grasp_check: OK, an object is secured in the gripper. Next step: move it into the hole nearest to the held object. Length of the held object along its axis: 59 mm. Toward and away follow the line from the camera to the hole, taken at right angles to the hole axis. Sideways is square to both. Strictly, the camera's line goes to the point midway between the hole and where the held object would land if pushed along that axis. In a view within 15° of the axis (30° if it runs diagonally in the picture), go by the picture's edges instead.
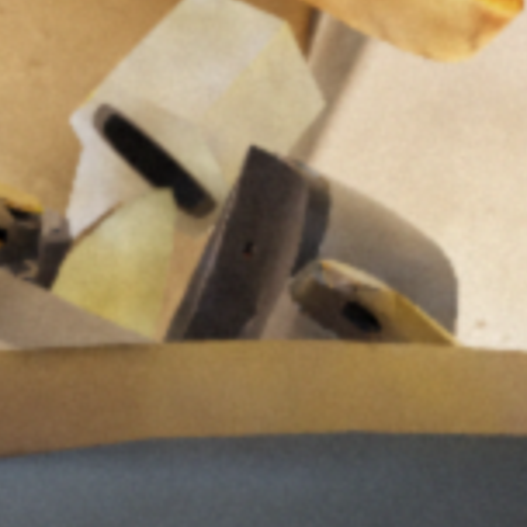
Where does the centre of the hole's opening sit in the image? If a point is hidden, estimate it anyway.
(152, 163)
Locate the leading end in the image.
(167, 187)
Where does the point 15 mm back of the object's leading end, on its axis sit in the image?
(116, 276)
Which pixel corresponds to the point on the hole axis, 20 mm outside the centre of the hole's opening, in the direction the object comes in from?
(66, 259)
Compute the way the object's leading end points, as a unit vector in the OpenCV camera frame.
[0.46, -0.83, 0.32]
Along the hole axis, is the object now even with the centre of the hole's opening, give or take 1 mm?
yes
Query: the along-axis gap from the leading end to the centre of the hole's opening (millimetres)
0.4 mm
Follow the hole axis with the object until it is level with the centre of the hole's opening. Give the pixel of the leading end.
(169, 185)
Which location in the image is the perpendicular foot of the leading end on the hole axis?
(150, 164)
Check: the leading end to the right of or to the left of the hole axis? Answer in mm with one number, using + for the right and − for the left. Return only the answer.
3.9
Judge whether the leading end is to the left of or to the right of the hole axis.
right
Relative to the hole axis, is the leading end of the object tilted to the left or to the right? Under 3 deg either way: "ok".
left
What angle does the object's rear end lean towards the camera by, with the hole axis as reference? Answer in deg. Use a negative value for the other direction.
-10
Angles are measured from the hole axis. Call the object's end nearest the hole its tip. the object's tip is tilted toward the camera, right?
yes
